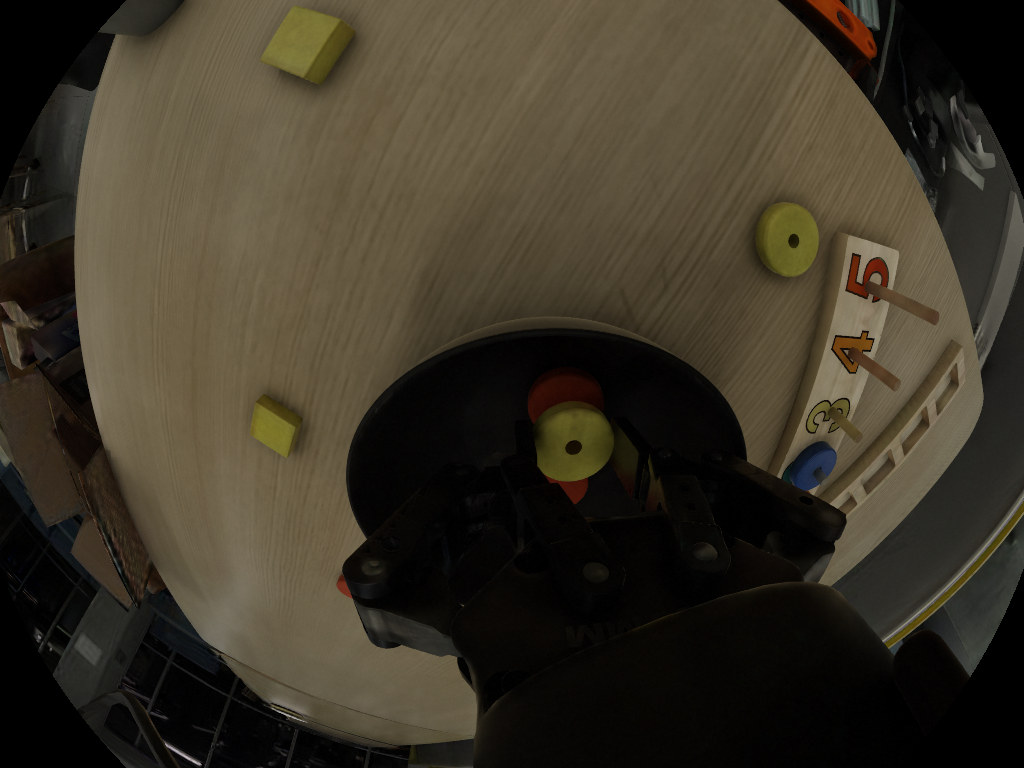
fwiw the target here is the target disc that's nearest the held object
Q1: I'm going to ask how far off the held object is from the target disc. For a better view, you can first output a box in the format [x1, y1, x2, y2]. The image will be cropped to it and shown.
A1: [480, 320, 650, 490]
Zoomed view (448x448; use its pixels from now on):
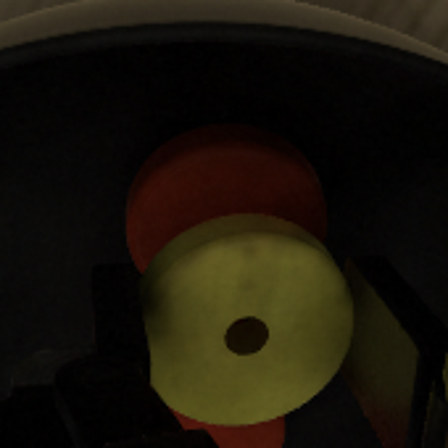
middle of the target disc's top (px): (229, 235)
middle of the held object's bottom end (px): (236, 308)
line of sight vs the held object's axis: 31°
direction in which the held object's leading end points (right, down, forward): [-0.04, -0.35, 0.93]
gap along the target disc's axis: 13 mm
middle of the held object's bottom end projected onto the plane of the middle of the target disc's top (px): (230, 265)
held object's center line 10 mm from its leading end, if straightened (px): (242, 344)
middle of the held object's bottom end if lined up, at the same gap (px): (236, 277)

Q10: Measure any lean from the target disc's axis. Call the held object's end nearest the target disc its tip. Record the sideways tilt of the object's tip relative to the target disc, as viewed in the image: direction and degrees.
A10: Left, 6°

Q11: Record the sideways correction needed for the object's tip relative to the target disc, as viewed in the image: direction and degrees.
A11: Right, 6°

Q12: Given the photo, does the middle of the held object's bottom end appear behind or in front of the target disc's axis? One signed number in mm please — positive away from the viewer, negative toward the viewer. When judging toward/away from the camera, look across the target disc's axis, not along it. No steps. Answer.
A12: 7

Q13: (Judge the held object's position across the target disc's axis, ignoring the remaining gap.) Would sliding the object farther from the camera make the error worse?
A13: Yes

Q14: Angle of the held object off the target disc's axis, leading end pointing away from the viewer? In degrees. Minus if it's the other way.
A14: 7

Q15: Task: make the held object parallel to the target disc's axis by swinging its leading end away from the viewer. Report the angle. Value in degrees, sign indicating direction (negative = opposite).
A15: -7
